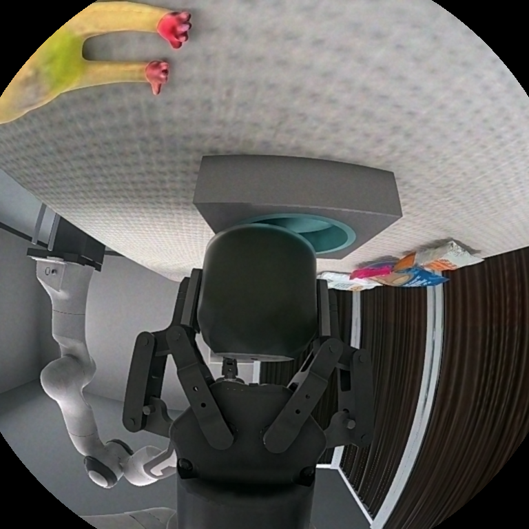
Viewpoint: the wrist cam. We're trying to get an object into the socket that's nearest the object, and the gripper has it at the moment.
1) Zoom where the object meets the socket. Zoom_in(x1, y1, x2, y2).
zoom_in(90, 120, 410, 440)
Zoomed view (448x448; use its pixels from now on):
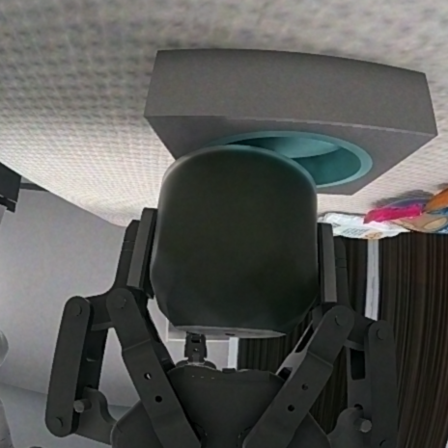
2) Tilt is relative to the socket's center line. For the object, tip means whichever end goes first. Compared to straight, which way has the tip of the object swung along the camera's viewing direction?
Away from the camera
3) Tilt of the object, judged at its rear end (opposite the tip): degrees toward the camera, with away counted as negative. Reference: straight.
19°
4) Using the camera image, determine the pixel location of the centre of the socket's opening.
[282, 168]
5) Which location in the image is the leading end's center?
[238, 196]
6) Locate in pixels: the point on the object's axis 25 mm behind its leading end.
[235, 243]
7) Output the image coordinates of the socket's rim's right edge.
[357, 172]
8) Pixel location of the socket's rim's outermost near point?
[290, 136]
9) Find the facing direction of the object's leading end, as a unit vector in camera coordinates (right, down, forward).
[0.04, -0.86, 0.50]
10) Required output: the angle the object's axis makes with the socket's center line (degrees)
19
